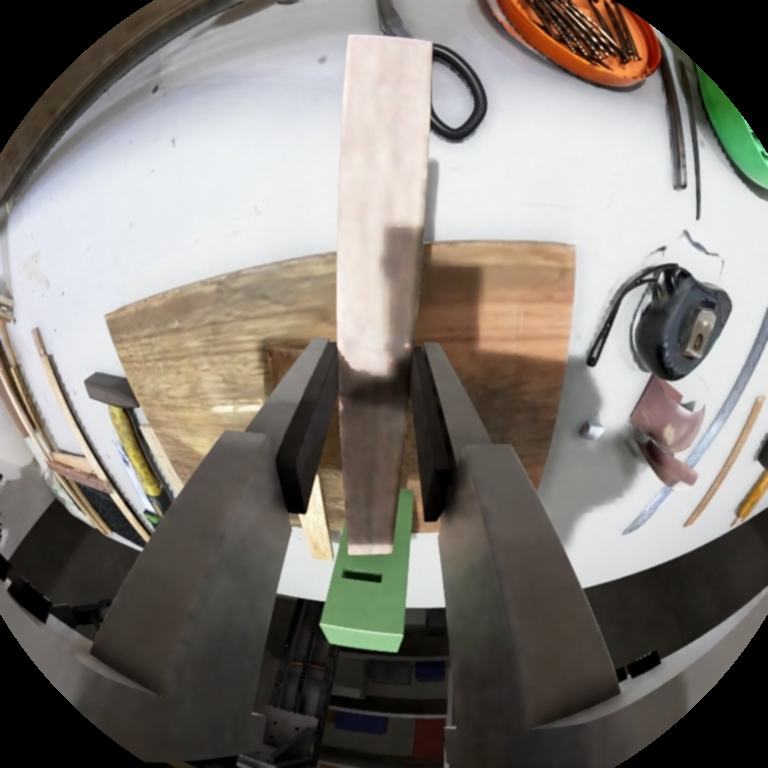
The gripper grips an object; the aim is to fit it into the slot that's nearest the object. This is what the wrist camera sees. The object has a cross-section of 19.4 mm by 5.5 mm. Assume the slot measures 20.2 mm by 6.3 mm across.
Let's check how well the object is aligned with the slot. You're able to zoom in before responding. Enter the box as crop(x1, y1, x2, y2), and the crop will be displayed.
crop(280, 420, 480, 620)
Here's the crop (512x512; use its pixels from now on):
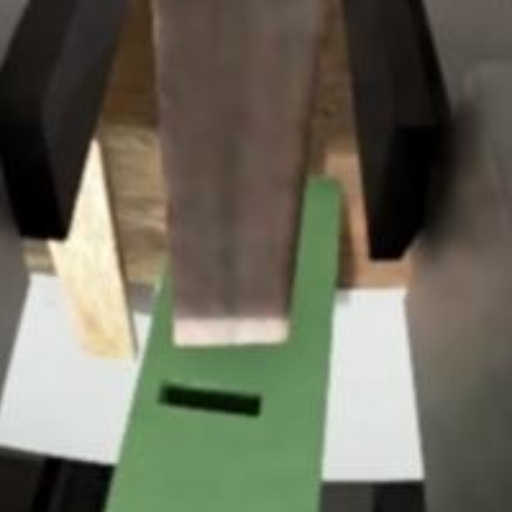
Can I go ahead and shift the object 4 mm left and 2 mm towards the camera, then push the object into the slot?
No. Roll the object 11° clockwise, as seen from its back end. Then make that move, and slide it straight in.
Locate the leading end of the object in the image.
(230, 331)
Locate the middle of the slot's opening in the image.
(209, 397)
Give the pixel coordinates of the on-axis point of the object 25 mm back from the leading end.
(232, 251)
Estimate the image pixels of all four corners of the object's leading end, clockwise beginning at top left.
(174, 320), (284, 316), (287, 342), (175, 346)
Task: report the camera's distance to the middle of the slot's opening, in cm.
16.6 cm
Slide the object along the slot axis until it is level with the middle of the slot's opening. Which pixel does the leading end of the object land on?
(231, 389)
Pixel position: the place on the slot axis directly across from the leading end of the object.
(206, 340)
